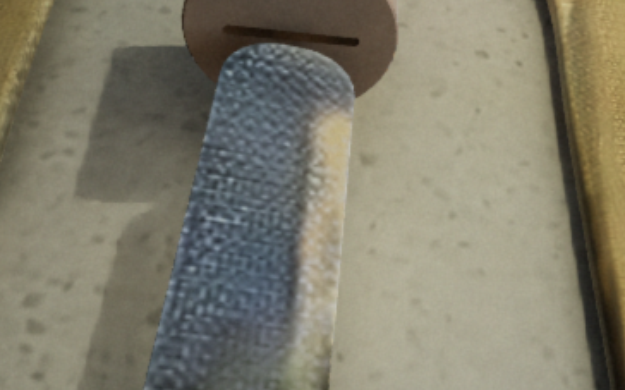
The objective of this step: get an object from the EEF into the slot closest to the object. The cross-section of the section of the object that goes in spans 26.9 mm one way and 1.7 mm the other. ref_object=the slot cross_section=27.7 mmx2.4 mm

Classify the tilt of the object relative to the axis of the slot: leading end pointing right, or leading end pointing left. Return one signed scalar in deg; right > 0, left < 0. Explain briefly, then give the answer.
Leading end at x=291, y=47
50 mm back along its center line: x=267, y=251
If it were straight, that would be at x=274, y=243
The difference has a component of 6.3 px left
At about 6.11 px/mm, that's 6.3 / 6.11 = 1.0 mm
Its tail end leans asin(1.0 / 50) = 1° that way, so its leading end points right
Final answer: 1
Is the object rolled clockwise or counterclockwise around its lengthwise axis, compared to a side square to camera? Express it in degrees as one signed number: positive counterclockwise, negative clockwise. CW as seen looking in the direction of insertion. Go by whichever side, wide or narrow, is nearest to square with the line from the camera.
-3
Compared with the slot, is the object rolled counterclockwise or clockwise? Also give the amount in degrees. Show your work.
Across its leading end, its midline runs from x=254, y=40 to x=327, y=53
Matched to the slot, that would run from x=254, y=42 to x=328, y=51
So it's rolled about 5° clockwise
Final answer: clockwise, 5°
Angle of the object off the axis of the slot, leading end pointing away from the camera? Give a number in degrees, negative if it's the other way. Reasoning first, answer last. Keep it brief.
Leading end at x=291, y=47
50 mm back along its center line: x=267, y=251
If it were straight, that would be at x=274, y=243
The difference has a component of 8.5 px away from the camera
At about 3.67 px/mm, that's 8.5 / 3.67 = 2.3 mm
Its tail end leans asin(2.3 / 50) = 3° that way, so its leading end points towards the camera
Final answer: -3
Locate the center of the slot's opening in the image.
x=291, y=36
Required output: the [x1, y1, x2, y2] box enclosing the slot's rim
[222, 24, 359, 46]
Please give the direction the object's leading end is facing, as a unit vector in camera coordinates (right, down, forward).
[-0.01, -0.78, 0.62]
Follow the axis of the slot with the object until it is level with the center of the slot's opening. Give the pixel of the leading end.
x=292, y=36
